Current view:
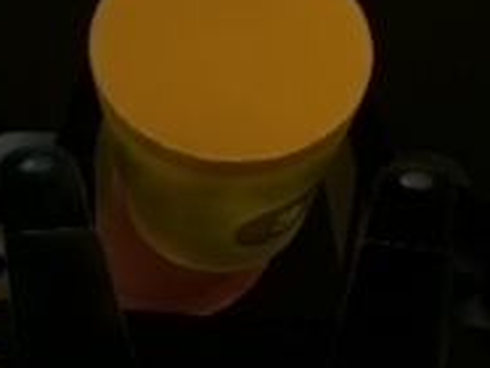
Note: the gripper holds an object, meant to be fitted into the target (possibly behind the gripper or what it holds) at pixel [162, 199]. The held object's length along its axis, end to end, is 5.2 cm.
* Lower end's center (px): [217, 190]
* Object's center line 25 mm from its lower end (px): [223, 127]
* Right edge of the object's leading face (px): [306, 185]
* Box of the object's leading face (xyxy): [126, 116, 307, 272]
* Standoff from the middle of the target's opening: 13.7 mm
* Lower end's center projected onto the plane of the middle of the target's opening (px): [216, 207]
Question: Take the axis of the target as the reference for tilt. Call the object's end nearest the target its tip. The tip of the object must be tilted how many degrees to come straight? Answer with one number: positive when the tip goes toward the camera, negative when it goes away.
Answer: -12°
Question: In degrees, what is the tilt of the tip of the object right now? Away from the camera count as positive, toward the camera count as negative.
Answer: -12°
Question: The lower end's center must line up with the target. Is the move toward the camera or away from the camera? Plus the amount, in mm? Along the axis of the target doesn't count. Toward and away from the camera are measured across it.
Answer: Away, 2.8 mm
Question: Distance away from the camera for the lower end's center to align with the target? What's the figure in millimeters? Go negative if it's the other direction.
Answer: +2.8
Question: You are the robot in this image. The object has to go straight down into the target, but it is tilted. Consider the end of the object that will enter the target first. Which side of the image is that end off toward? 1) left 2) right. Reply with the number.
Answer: 1
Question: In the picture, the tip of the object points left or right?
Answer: left
